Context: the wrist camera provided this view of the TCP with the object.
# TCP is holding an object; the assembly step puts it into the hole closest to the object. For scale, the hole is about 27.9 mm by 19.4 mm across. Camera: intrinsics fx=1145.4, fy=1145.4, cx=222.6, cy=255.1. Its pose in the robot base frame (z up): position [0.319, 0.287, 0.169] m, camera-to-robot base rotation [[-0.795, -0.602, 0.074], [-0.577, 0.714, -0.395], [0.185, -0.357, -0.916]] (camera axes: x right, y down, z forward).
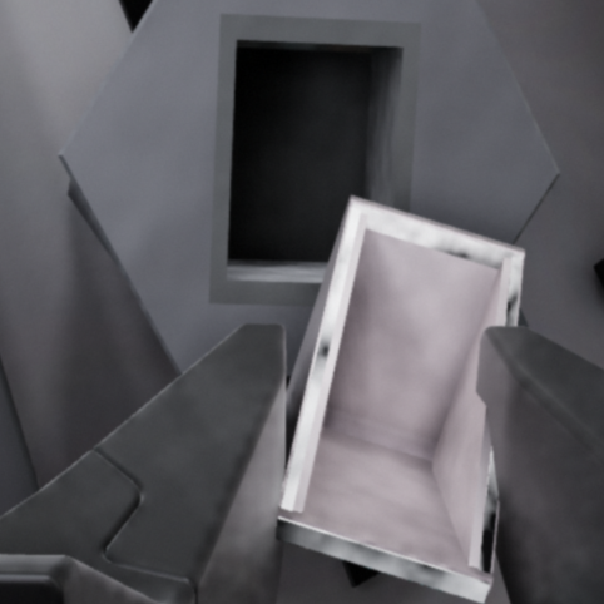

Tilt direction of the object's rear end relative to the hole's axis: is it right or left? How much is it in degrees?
Left, 7°
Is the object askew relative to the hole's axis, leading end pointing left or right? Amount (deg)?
Right, 7°
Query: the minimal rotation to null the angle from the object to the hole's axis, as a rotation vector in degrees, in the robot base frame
[5, -5, 3]
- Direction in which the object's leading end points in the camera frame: [0.06, -0.14, 0.99]
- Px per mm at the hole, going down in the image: 8.6
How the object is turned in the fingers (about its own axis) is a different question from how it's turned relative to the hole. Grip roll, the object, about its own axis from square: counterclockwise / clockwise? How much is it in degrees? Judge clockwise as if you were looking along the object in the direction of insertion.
Clockwise, 17°
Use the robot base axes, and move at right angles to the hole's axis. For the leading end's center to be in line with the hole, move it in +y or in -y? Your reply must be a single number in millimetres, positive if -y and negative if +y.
8
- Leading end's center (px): [394, 341]
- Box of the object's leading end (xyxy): [272, 194, 520, 484]
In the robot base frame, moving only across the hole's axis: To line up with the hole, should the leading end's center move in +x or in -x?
+x
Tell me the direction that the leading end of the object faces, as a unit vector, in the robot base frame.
[0.11, -0.52, -0.84]
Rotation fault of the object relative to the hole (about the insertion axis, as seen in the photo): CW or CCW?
CW
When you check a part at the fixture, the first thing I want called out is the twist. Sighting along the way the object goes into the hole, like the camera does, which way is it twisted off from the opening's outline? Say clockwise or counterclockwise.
clockwise
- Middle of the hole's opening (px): [314, 164]
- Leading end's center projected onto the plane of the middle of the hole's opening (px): [365, 314]
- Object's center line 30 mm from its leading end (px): [428, 422]
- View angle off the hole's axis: 9°
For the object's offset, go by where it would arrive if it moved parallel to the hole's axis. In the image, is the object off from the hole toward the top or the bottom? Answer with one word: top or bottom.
bottom
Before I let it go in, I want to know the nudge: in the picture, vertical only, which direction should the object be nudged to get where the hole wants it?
Up
